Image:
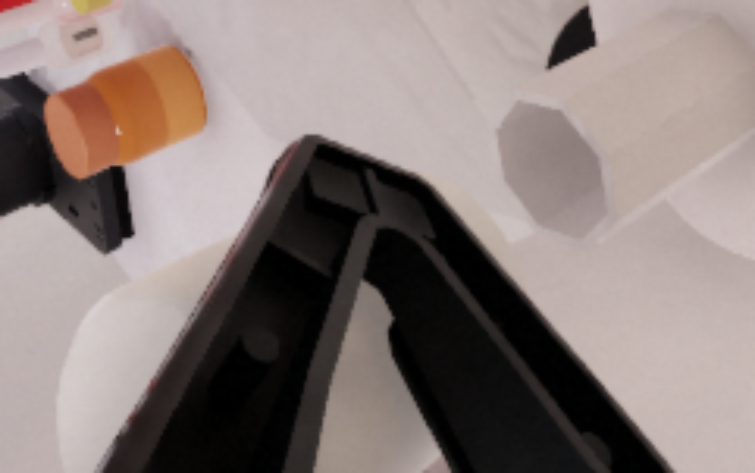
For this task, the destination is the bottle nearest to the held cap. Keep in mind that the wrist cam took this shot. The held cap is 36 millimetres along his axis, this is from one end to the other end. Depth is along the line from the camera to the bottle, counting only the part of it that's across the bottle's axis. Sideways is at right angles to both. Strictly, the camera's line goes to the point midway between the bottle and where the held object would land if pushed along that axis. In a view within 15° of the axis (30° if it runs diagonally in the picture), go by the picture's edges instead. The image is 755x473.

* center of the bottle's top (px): (549, 170)
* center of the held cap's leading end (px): (413, 294)
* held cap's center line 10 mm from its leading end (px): (358, 330)
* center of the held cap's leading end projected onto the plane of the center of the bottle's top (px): (581, 188)
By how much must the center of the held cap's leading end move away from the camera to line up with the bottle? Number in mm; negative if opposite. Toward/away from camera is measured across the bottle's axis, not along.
3.3
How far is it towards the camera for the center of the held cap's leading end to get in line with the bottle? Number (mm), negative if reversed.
-3.3
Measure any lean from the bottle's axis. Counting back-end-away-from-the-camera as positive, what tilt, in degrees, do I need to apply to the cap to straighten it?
23 degrees
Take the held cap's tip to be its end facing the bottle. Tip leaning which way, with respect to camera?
Away from the camera.
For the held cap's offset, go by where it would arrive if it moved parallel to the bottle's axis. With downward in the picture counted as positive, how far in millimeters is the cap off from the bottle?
+3.6 mm
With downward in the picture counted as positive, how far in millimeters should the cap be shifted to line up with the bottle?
-3.6 mm
